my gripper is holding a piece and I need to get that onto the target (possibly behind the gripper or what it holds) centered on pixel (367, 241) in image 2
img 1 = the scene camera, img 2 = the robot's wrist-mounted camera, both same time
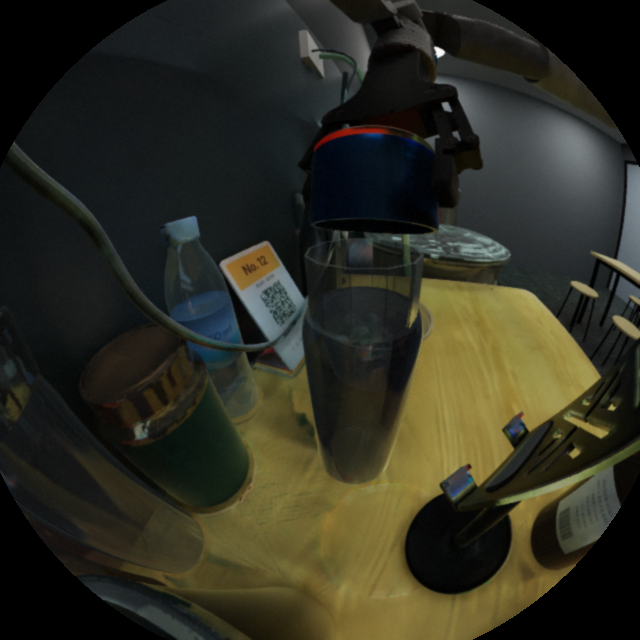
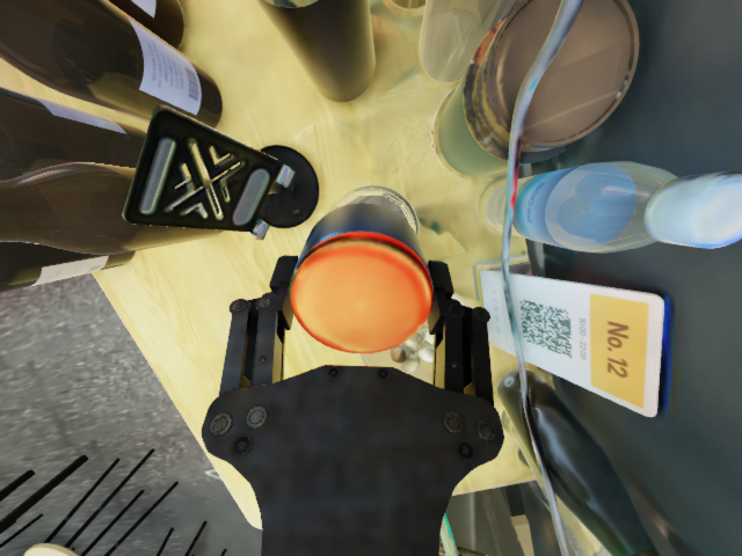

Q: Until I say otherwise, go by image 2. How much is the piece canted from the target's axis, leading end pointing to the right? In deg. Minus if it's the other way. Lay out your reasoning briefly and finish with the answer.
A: Leading end at (363,259)
30 mm back along its center line: (362,290)
If it were straight, that would be at (356,274)
The difference has a component of 5.4 px to the right
At about 2.23 px/mm, that's 5.4 / 2.23 = 2.4 mm
Its back end leans asin(2.4 / 30) = 5° that way, so its leading end points to the left
Final answer: -5
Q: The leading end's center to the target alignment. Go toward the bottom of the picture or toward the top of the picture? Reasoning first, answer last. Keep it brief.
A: Leading end at (363,259), target at (367,241)
Gap along the axis ≈ 9.8 mm
Pushed straight on, it lands at (365,256)
Its miss has a component of 15.5 px toward the bottom of the picture
Scale that way ≈ 1.71 px/mm
Offset = 15.5 / 1.71 = 9.1 mm
Final answer: Up
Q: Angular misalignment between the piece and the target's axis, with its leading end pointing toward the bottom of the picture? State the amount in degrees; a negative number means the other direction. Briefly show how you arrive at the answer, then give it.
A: Leading end at (363,259)
30 mm back along its center line: (362,290)
If it were straight, that would be at (356,274)
The difference has a component of 16.7 px toward the bottom of the picture
At about 2.15 px/mm, that's 16.7 / 2.15 = 7.8 mm
Its back end leans asin(7.8 / 30) = 15° that way, so its leading end points toward the top of the picture
Final answer: -15
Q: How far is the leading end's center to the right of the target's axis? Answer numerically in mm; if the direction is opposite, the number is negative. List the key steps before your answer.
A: Leading end at (363,259), target at (367,241)
Gap along the axis ≈ 9.8 mm
Pushed straight on, it lands at (365,256)
Its miss has a component of 2.5 px to the left
Scale that way ≈ 1.72 px/mm
Offset = 2.5 / 1.72 = 1.5 mm
Final answer: -1.5
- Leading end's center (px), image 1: (374,227)
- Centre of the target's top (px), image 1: (363,250)
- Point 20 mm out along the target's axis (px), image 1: (363,208)
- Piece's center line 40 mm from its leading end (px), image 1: (374,153)
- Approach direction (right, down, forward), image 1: [0.07, 0.86, 0.51]
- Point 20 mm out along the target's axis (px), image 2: (363,246)
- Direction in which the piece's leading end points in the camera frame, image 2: [-0.01, -0.51, 0.86]
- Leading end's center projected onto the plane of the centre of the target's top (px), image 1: (374,246)
